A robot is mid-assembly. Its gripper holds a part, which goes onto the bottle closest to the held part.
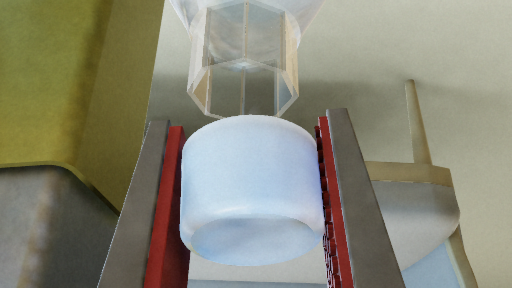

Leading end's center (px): (249, 153)
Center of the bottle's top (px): (243, 94)
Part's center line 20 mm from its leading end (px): (252, 230)
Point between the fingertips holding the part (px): (251, 157)
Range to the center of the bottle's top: 12.2 cm
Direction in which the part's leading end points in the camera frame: [-0.04, -0.82, 0.57]
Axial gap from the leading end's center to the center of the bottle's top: 1.25 cm
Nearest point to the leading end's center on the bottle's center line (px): (241, 139)
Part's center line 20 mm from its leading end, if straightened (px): (247, 233)
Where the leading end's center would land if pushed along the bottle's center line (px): (251, 110)
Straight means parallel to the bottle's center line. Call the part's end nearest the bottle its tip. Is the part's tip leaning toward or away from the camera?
It's leaning away from the camera.
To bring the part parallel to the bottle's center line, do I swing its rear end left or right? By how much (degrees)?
Left, 3°
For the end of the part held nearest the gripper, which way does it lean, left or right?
right
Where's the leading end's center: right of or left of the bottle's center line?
Right
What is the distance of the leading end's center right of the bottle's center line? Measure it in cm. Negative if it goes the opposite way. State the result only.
0.22
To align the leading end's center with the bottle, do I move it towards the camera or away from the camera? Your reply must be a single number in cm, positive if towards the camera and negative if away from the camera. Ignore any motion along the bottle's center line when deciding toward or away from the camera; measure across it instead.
0.64
